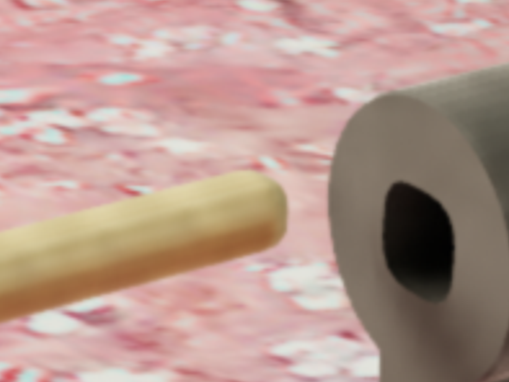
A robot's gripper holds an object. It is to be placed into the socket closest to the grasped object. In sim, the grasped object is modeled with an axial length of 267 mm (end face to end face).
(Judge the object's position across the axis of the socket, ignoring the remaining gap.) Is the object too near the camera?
No
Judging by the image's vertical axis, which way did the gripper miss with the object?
Up
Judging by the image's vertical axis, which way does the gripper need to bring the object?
Down
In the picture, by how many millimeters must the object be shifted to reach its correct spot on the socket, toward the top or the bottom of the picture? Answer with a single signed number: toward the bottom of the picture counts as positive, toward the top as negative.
+6.5 mm
